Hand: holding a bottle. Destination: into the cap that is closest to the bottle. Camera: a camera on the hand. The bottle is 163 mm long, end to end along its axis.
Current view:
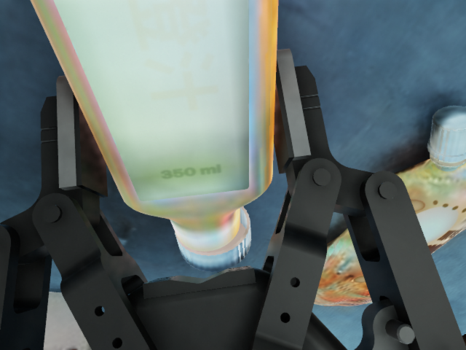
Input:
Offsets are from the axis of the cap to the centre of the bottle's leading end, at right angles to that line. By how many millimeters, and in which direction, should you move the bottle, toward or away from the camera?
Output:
5.6 mm away from the camera
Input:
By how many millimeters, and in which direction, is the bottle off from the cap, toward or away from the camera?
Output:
5.6 mm toward the camera
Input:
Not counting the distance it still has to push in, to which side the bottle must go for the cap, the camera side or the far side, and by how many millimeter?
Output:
To the far side, 5.6 mm.
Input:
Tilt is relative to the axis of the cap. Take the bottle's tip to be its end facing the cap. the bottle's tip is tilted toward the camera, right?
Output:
no
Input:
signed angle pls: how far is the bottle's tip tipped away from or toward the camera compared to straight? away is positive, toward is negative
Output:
+4°
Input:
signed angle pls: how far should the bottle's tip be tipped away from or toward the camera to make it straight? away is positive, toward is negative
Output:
-4°
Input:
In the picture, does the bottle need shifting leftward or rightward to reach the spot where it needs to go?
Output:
It needs shifting rightward.
